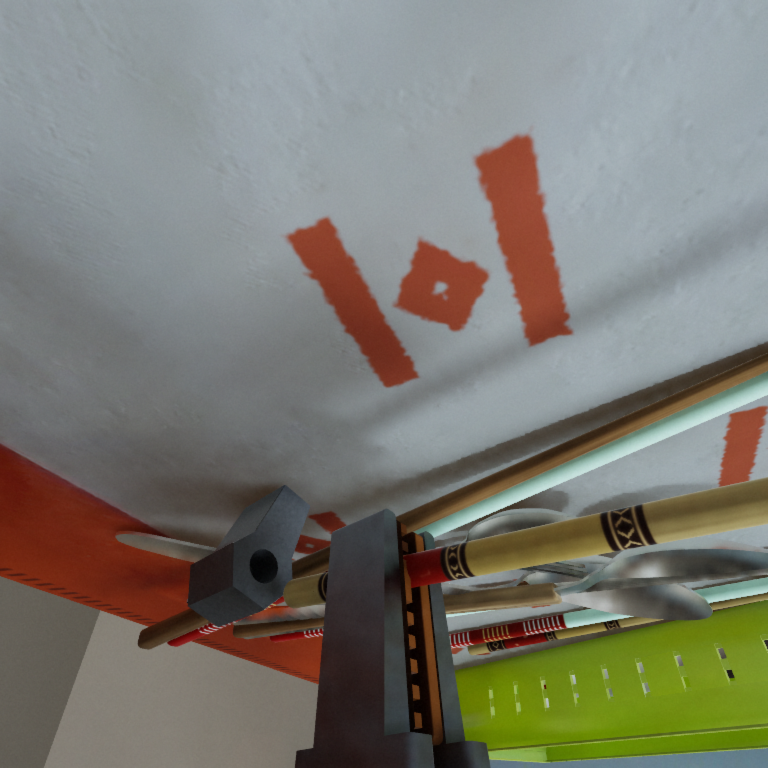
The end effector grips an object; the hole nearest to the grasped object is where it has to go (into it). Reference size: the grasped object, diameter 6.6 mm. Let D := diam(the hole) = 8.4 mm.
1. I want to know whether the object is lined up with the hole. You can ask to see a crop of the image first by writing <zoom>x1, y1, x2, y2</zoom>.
<zoom>150, 500, 340, 690</zoom>
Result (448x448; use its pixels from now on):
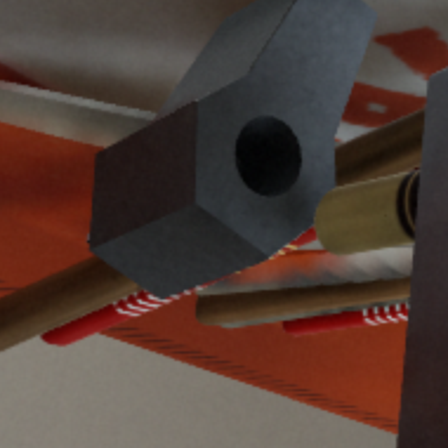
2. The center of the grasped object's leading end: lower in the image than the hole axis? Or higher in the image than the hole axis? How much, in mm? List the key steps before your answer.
Leading end at (334, 222), hole at (268, 155)
Gap along the axis ≈ 4.5 mm
Pushed straight in, it lands at (308, 232)
Its miss has a component of 86.5 px down in the image
Scale that way ≈ 9.74 px/mm
Offset = 86.5 / 9.74 = 8.9 mm
Final answer: lower, 8.9 mm
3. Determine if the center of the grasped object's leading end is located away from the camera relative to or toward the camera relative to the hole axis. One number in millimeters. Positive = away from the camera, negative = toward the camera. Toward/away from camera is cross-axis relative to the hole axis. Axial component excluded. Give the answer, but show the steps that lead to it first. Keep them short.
Leading end at (334, 222), hole at (268, 155)
Gap along the axis ≈ 4.5 mm
Pushed straight in, it lands at (308, 232)
Its miss has a component of 15.7 px away from the camera
Scale that way ≈ 7.89 px/mm
Offset = 15.7 / 7.89 = 2.0 mm
Final answer: 2.0
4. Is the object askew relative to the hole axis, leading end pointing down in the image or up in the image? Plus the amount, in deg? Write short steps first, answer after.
Leading end at (334, 222)
10 mm back along its center line: (401, 209)
If it were straight, that would be at (395, 199)
The difference has a component of 12.0 px down in the image
At about 10.53 px/mm, that's 12.0 / 10.53 = 1.1 mm
Its back end leans asin(1.1 / 10) = 6° that way, so its leading end points up in the image
Final answer: up, 6°
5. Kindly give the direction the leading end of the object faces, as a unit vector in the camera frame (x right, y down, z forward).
[-0.78, 0.36, 0.52]
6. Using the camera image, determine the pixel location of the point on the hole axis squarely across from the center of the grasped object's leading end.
(293, 144)
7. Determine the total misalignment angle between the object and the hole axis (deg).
7°
